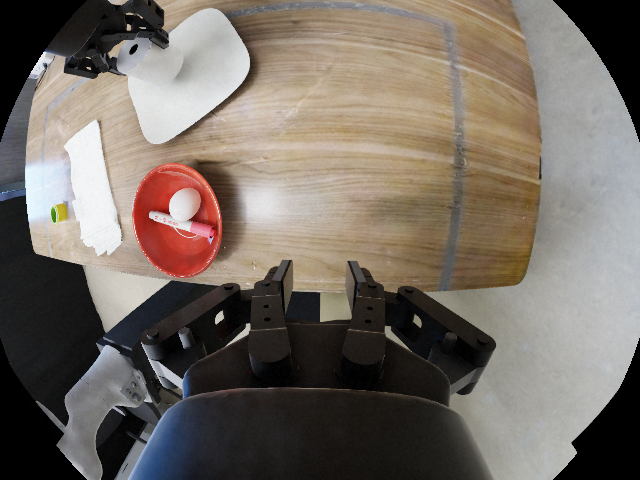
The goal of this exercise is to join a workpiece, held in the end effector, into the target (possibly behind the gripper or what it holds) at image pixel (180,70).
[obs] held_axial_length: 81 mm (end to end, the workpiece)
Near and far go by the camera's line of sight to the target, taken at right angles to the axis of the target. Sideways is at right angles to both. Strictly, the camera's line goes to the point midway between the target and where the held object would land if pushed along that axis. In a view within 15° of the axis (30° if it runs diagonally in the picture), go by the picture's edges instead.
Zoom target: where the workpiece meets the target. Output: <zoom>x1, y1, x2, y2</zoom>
<zoom>90, 0, 280, 190</zoom>
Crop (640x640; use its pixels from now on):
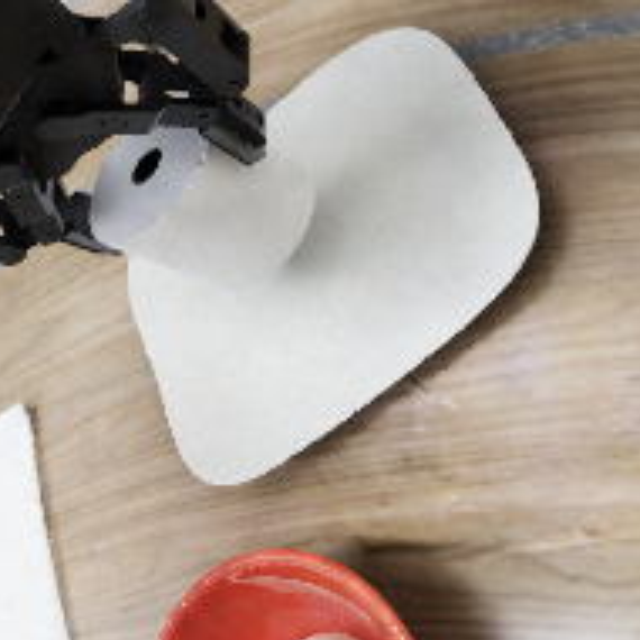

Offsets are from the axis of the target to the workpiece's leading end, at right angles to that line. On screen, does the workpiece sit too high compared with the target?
No

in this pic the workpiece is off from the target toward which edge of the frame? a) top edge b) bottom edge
b

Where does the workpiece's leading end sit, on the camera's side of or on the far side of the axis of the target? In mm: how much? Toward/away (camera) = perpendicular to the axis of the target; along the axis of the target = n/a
Unclear from this view: probably between 15.0 mm to the far side and 26.0 mm to the far side. I'd look again from closer, or from another side.

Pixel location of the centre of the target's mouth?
(304, 237)

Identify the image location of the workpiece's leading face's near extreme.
(294, 251)

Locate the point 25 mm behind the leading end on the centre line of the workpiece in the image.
(224, 208)

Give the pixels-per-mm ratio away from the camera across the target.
1.3

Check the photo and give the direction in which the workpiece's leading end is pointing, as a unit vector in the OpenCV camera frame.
[0.01, -0.29, 0.96]

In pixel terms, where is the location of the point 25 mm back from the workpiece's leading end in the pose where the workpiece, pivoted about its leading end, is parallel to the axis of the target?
(225, 207)

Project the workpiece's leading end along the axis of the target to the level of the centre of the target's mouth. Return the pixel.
(275, 238)
